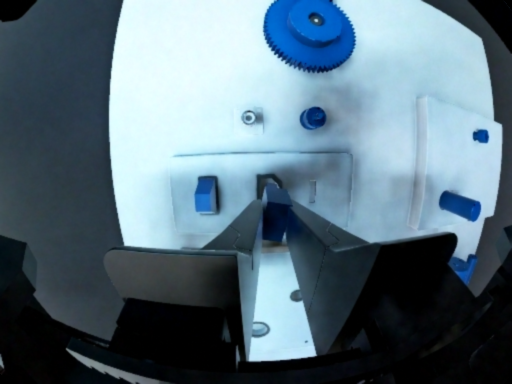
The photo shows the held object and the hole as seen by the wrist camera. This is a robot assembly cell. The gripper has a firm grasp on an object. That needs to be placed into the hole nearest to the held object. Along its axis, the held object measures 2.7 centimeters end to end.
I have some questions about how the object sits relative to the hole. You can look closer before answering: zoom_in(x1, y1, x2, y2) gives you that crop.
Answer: zoom_in(210, 140, 310, 240)
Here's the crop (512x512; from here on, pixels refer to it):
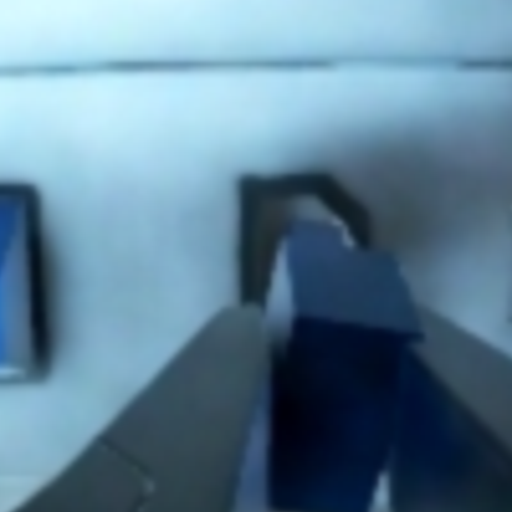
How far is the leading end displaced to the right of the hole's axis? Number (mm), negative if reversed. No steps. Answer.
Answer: -0.4
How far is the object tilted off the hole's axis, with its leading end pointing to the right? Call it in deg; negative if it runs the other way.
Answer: 0
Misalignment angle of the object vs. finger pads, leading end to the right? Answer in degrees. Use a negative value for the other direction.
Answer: 0
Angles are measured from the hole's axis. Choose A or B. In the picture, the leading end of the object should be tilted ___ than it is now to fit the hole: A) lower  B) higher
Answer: A
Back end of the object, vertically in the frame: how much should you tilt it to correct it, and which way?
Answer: 13°, up
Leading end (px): (308,289)
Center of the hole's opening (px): (304,274)
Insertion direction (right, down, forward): [-0.03, -0.22, 0.98]
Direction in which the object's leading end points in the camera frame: [-0.03, -0.44, 0.90]
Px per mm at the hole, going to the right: 8.4
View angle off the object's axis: 28 deg
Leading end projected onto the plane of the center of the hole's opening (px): (301,271)
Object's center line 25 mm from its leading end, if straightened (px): (334,356)
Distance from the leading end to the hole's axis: 0.5 mm
